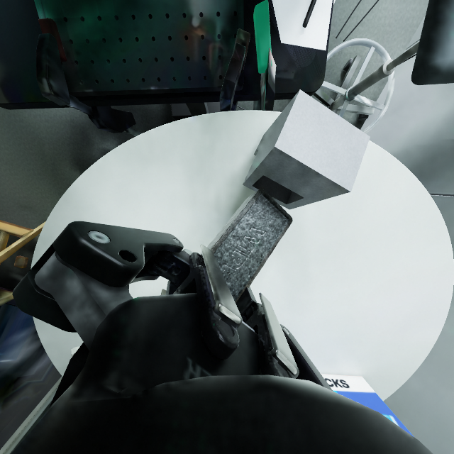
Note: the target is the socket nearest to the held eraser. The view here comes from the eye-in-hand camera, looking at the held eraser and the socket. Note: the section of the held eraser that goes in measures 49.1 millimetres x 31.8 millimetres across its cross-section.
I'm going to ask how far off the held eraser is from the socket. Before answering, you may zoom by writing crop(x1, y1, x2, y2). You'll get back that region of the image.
crop(170, 140, 320, 290)
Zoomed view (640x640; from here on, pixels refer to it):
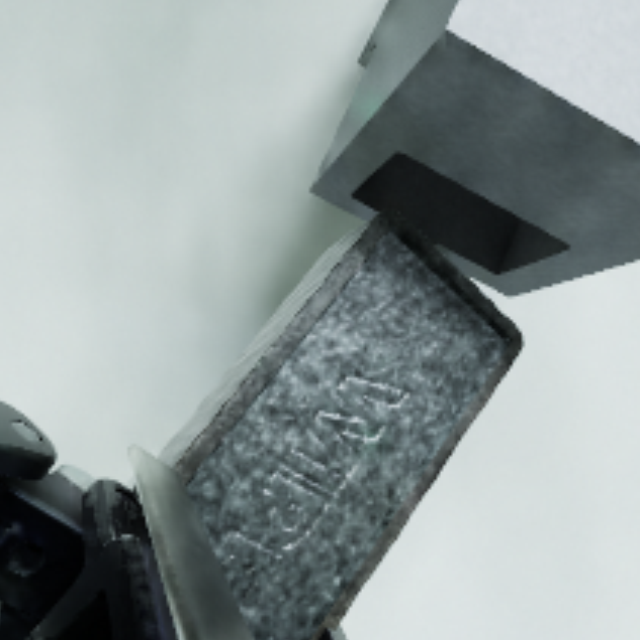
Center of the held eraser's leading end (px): [426, 284]
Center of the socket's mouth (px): [453, 220]
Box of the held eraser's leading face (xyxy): [337, 202, 529, 350]
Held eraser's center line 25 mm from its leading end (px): [373, 356]
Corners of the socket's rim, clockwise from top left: [348, 196], [397, 149], [575, 247], [497, 275]
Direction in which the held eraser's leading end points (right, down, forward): [0.61, -0.75, 0.27]
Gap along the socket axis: 19 mm
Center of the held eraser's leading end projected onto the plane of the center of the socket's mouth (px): [454, 220]

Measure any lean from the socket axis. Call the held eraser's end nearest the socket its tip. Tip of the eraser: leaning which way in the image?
Right

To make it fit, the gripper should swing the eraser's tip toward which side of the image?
Left

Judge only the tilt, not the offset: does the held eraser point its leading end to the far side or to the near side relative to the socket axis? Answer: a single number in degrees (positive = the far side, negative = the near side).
11

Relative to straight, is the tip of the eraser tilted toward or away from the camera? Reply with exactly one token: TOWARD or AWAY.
AWAY

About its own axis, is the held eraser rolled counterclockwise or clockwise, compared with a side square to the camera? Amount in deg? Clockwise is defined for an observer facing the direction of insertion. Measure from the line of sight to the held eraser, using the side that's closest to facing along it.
18° clockwise

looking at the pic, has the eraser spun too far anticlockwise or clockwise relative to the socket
clockwise
